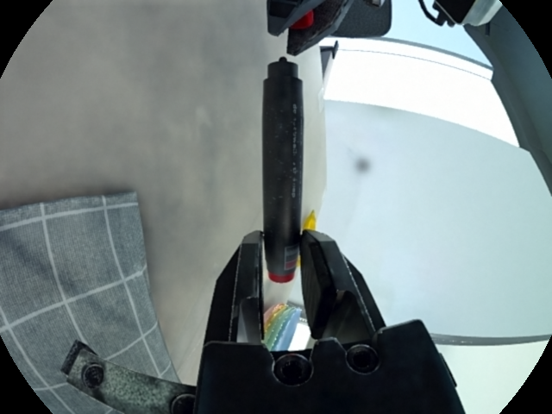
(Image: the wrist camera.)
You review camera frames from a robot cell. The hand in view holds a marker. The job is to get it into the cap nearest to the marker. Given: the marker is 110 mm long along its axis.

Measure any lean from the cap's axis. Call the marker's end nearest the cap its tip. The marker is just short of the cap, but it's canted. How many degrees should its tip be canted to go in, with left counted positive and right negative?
-5°
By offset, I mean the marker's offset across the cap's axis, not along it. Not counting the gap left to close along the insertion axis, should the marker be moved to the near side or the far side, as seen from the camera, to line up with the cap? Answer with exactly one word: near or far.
far
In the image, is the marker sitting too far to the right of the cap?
No
